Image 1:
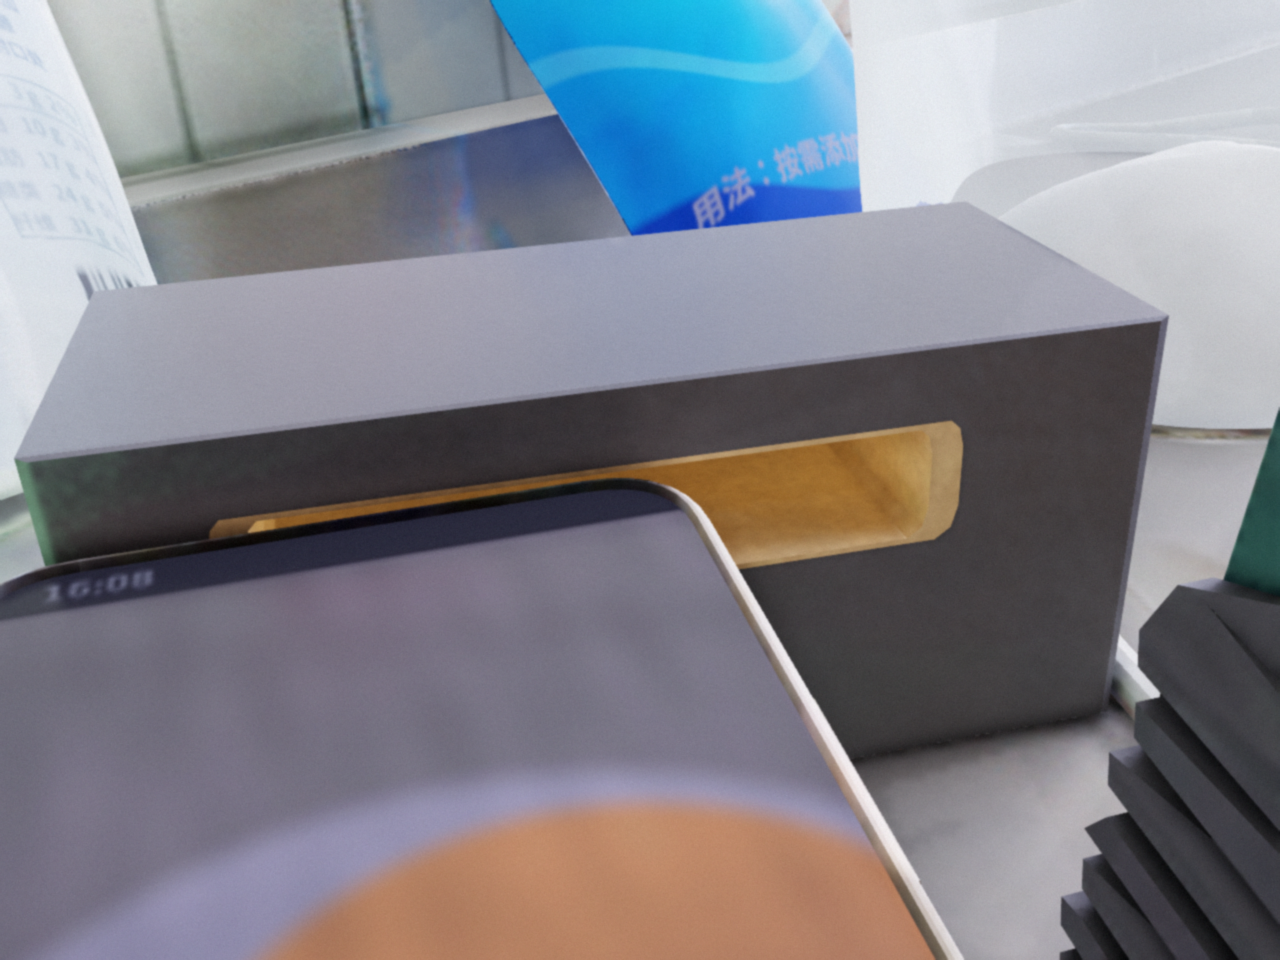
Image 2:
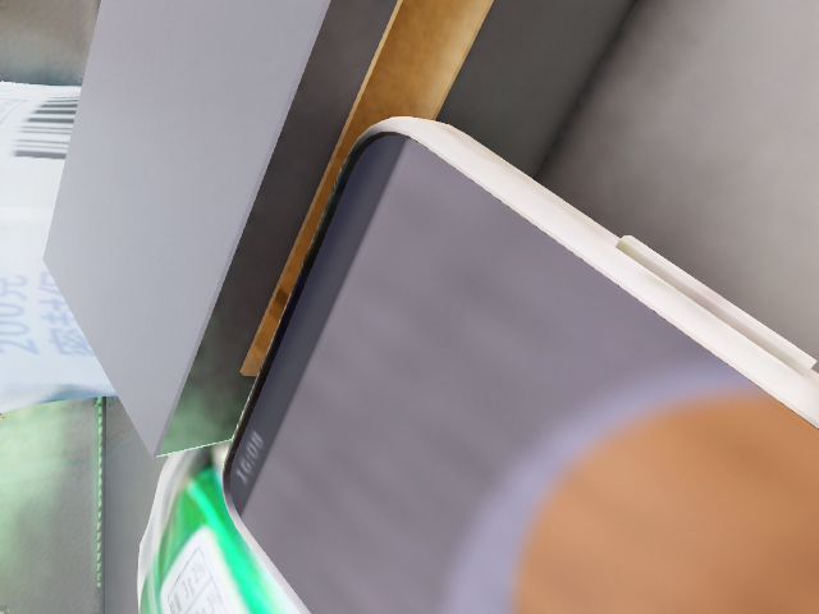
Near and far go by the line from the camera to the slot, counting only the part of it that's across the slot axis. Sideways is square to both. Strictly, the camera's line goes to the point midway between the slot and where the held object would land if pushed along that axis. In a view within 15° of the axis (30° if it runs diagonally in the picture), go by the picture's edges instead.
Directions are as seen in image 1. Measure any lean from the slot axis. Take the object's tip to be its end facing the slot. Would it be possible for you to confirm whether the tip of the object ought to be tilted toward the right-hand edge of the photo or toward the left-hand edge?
It ought to be tilted toward the right-hand edge.
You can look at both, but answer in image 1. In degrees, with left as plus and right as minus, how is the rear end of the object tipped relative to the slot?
-2°
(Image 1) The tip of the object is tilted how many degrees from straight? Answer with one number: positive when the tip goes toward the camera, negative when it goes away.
+5°
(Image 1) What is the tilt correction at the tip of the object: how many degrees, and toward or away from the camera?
5° away from the camera
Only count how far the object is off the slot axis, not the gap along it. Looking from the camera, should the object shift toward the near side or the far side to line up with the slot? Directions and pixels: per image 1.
Far side
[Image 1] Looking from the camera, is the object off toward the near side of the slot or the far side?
Near side
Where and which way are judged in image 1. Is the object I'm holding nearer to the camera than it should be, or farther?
It's nearer than it should be.
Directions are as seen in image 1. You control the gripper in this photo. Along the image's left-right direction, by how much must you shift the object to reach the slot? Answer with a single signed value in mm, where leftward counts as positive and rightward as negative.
-29 mm
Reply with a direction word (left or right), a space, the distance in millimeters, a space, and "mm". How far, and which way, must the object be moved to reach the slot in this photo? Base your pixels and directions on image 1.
right 29 mm
